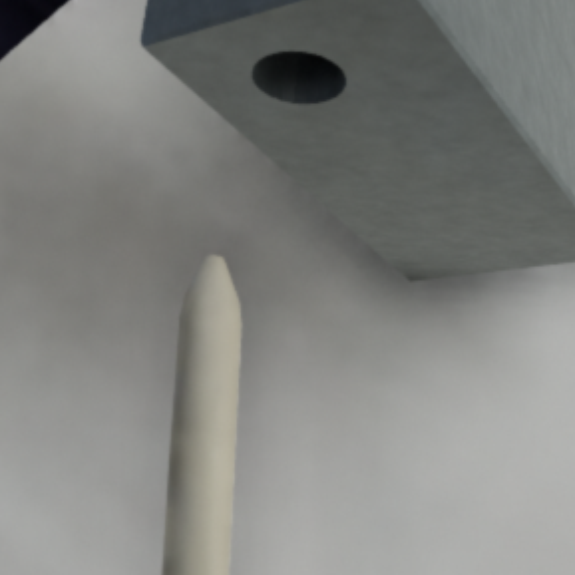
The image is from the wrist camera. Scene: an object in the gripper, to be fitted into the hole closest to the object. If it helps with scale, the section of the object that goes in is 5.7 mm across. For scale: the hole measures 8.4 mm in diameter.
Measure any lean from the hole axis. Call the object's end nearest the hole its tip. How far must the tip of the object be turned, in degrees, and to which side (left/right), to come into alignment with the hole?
5 degrees, right
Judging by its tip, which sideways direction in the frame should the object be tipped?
Right
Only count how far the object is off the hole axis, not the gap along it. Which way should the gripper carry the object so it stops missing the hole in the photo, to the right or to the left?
It should carry it to the right.
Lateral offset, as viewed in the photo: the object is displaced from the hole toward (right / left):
Left
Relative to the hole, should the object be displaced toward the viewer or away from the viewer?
Toward the viewer
